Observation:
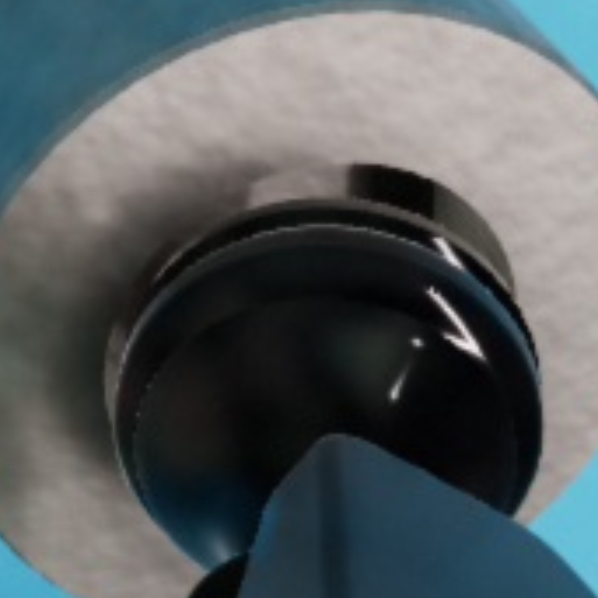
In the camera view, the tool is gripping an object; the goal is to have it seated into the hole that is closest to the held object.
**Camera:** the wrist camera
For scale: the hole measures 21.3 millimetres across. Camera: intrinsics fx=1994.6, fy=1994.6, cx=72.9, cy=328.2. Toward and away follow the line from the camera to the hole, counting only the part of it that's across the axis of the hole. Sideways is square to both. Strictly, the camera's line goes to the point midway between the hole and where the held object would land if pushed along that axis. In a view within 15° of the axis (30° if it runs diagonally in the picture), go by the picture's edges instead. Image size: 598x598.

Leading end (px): (328, 367)
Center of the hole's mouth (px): (313, 353)
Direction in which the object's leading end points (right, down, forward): [0.14, -0.54, 0.83]
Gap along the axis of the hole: 4 mm
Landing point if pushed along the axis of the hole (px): (307, 328)

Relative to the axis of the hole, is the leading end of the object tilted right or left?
Right

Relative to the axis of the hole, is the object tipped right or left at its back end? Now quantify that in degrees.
18° left

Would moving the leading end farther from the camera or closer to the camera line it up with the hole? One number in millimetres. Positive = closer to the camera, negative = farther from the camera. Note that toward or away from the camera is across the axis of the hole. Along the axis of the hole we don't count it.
-2

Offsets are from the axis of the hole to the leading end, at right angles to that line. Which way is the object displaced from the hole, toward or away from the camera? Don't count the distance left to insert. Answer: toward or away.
toward
